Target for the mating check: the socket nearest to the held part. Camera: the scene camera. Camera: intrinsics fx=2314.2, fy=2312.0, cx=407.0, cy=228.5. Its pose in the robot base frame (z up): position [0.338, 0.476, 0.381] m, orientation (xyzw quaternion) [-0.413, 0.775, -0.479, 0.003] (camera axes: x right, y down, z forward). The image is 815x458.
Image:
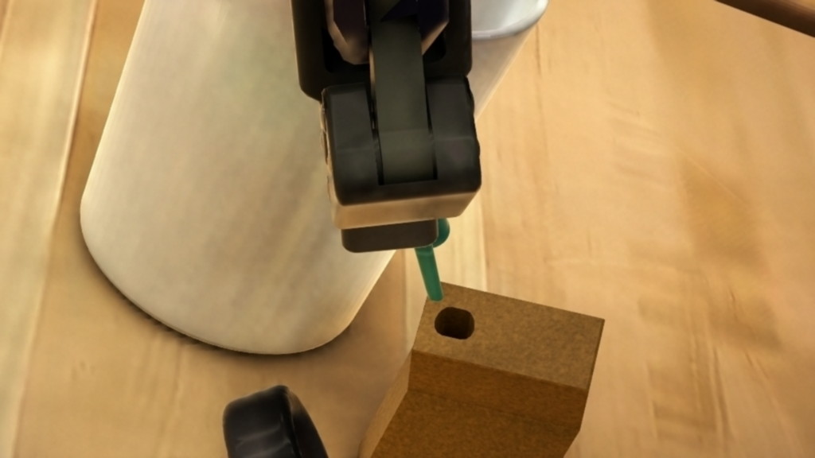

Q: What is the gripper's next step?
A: Tilt the held part's tail end 10 degrees right and 3 degrees away from the camera, pivoting on its leading end. Shift the held part 5.2 mm right and 2.2 mm away from the camera. Then guide it straight in.

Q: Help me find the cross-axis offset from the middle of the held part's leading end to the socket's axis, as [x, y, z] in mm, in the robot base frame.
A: [-2.4, -4.5, 2.3]

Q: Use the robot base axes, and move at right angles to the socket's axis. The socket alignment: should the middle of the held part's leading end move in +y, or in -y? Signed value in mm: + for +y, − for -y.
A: -4.5

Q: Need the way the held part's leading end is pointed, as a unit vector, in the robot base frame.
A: [-0.10, -0.59, -0.80]

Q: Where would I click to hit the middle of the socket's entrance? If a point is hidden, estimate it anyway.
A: (455, 322)

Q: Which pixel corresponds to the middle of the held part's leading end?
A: (436, 299)

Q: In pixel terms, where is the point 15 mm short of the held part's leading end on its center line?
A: (428, 266)

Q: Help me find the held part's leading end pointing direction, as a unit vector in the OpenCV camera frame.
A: [0.13, 0.54, 0.83]

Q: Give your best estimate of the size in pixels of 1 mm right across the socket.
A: 4.1

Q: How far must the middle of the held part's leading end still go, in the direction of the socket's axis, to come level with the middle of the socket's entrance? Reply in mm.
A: 12.8 mm

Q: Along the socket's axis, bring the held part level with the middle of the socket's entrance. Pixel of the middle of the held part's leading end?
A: (433, 327)

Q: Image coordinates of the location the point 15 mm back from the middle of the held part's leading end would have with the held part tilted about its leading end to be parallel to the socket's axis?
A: (440, 264)
